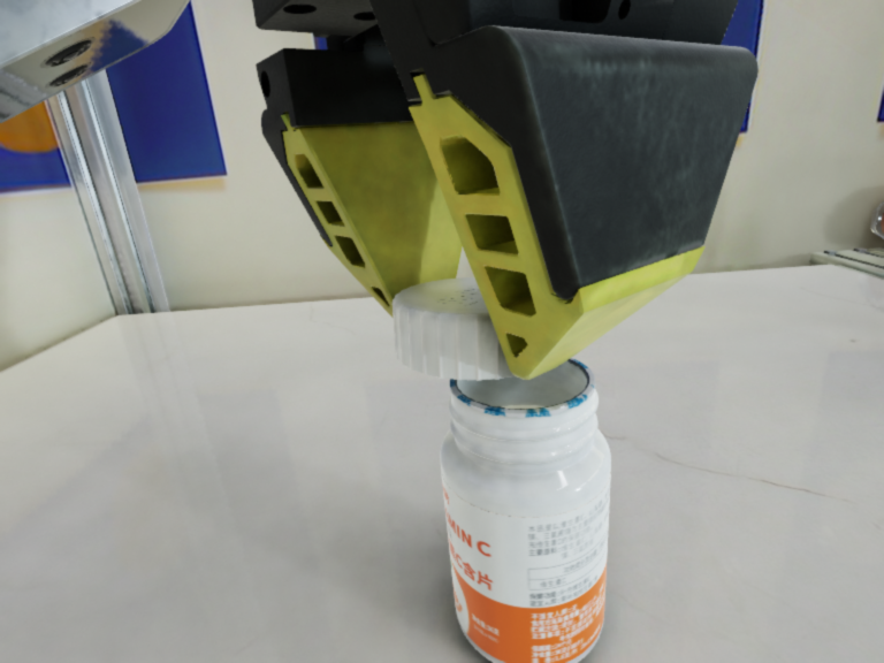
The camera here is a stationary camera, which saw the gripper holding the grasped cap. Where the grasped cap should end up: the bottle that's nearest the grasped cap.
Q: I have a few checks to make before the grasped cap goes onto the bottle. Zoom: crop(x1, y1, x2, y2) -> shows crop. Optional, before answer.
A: crop(290, 210, 660, 580)
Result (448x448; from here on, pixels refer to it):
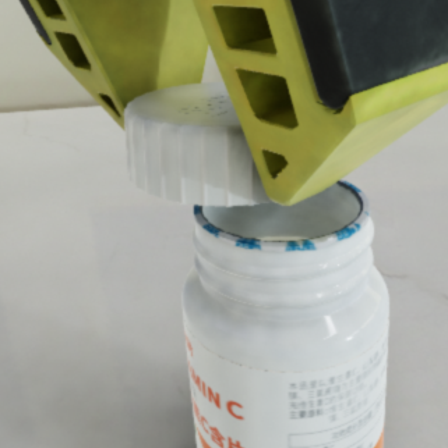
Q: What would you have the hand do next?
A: Swing the grasped cap's tail end 2° left and 3° toward the camera, pivoting on its bottom. Shift the grasped cap 1.11 cm right and 0.88 cm toward the camera. Then guide it straight on.
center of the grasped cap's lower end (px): [224, 168]
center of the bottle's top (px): [279, 201]
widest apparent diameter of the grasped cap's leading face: 196 px
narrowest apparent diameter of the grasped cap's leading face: 67 px
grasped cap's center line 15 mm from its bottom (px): [223, 101]
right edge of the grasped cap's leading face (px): [323, 168]
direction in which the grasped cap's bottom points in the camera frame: [0.04, 0.95, 0.30]
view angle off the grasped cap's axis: 70°
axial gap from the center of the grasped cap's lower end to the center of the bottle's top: 0.42 cm
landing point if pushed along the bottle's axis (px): [225, 186]
